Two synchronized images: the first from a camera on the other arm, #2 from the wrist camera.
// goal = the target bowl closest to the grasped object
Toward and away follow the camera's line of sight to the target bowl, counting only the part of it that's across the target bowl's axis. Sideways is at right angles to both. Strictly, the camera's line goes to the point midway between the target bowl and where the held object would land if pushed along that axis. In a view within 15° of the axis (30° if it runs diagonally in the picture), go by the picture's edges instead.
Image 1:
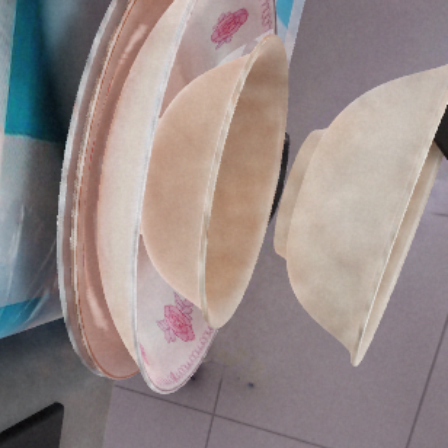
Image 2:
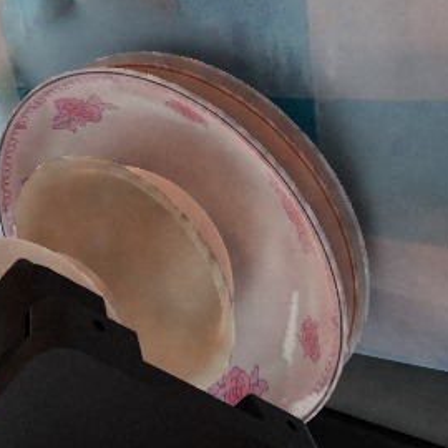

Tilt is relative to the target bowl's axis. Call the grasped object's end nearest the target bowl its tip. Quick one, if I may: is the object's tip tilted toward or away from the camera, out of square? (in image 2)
Toward
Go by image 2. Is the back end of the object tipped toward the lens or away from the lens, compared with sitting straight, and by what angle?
Away from the lens, 5°
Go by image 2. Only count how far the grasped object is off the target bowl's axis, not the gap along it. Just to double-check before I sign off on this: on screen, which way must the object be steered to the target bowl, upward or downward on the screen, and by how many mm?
Downward, 1.7 mm
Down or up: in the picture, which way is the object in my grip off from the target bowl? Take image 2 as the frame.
up
